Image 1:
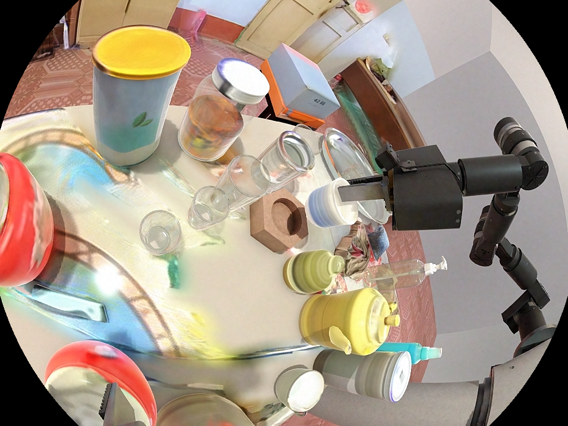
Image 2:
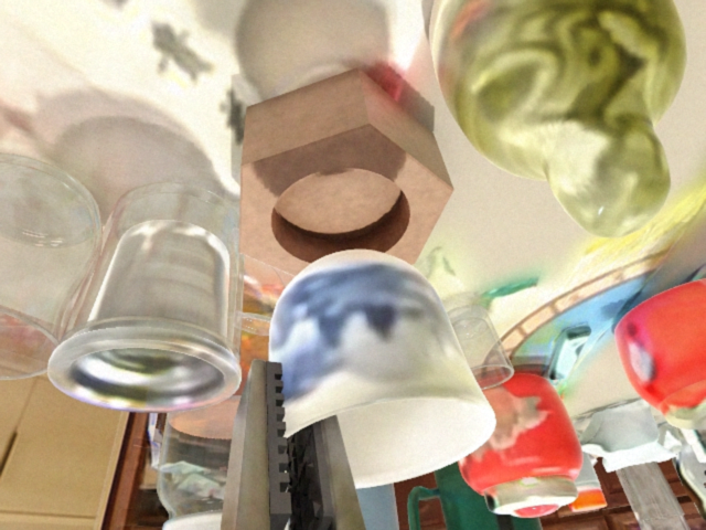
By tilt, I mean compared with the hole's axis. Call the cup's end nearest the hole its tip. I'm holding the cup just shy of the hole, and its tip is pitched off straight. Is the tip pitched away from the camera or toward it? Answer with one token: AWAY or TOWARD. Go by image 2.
AWAY
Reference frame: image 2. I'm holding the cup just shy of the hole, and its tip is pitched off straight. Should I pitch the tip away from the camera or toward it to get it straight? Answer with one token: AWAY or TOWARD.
TOWARD
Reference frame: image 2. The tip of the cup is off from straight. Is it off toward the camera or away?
away
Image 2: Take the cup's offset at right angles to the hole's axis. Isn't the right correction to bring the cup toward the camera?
No
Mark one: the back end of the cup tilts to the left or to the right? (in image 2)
right
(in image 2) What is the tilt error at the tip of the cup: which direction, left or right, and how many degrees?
Left, 3°
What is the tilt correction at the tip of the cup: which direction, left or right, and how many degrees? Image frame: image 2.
Right, 3°
